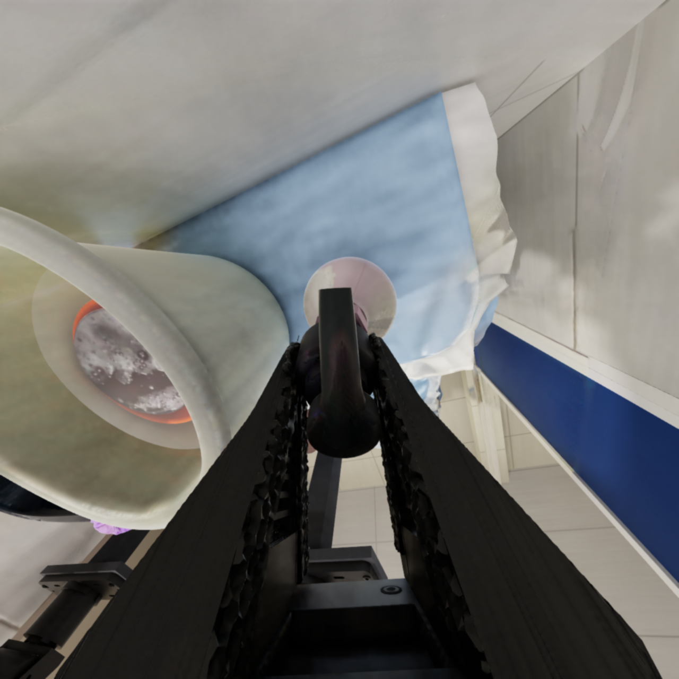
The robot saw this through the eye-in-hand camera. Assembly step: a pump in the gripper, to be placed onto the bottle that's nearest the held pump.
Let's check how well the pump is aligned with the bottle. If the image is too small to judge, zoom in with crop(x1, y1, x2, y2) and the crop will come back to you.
crop(210, 280, 420, 490)
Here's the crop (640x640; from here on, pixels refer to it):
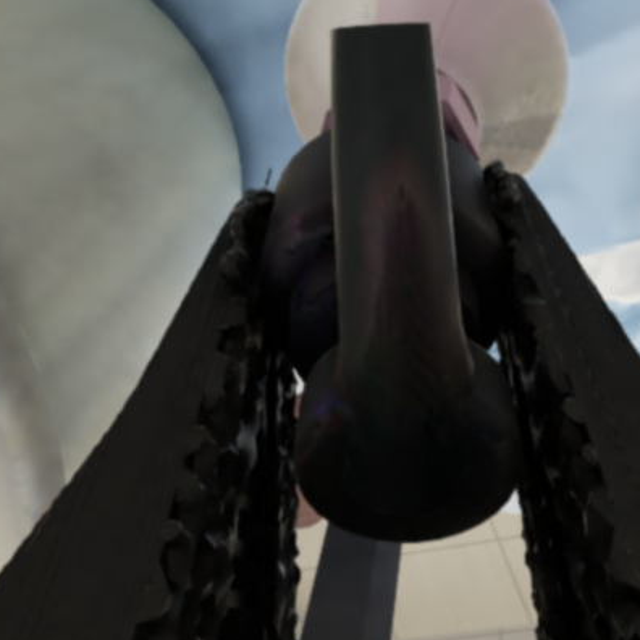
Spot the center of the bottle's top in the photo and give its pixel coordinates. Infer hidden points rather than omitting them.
[393, 164]
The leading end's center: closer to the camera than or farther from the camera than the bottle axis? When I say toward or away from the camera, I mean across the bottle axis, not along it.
Farther
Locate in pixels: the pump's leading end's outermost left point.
[272, 197]
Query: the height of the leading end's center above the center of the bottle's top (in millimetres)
11.1
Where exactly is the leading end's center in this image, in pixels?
[384, 219]
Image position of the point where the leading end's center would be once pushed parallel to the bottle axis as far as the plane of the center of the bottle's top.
[393, 187]
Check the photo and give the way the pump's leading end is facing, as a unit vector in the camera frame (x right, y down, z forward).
[-0.02, -0.50, 0.86]
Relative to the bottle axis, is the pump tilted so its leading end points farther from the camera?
No
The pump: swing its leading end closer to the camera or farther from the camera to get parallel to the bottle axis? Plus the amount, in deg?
5° farther
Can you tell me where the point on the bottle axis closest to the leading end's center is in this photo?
[384, 194]
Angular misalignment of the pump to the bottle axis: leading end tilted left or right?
Left
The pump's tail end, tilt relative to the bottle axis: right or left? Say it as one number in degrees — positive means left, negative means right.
-9
